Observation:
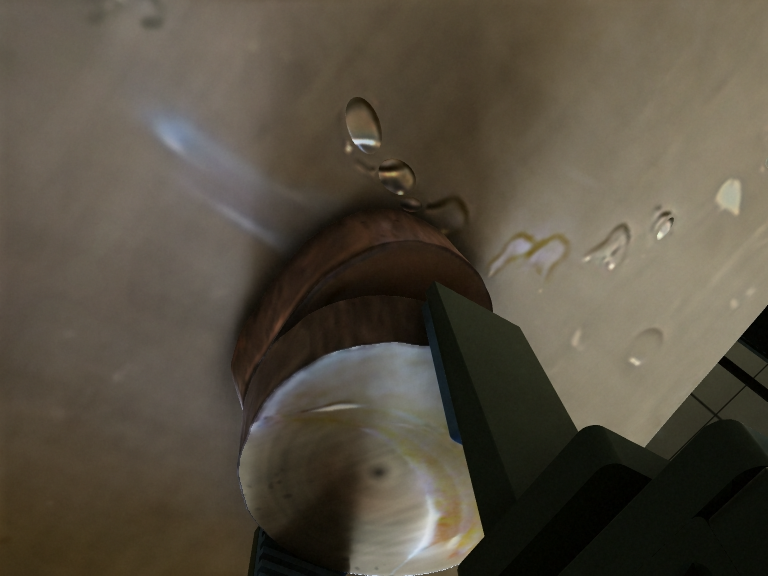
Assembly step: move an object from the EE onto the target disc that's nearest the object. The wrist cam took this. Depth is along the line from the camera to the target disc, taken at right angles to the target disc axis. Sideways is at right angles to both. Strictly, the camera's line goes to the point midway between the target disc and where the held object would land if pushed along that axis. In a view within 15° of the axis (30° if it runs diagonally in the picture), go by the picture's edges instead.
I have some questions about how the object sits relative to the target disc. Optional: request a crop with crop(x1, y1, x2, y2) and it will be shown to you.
crop(170, 126, 620, 576)
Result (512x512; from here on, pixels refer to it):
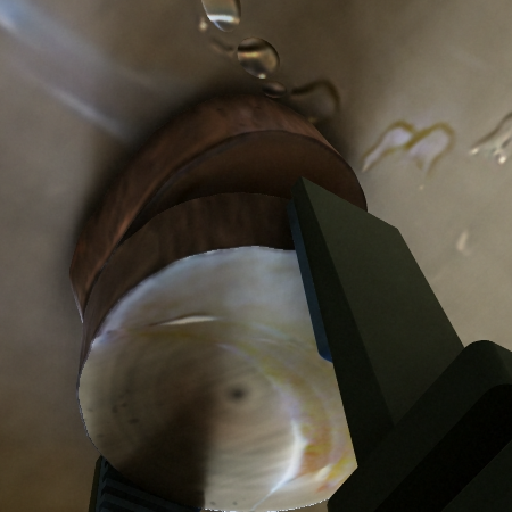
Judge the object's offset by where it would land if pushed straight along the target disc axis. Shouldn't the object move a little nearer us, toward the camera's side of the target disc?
Yes
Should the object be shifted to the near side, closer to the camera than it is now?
Yes
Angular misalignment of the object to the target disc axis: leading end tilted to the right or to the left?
right
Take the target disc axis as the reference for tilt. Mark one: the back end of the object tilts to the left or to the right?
left
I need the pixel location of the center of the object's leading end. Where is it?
x=246, y=333
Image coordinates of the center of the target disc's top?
x=229, y=266
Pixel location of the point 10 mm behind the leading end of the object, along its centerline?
x=248, y=364
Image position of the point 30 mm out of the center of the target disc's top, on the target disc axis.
x=276, y=352
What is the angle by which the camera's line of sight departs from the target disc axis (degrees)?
39
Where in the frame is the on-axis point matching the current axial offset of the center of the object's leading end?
x=244, y=294
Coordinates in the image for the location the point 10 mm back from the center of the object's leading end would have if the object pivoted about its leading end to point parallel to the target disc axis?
x=261, y=363
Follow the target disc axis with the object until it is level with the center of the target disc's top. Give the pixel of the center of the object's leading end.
x=231, y=304
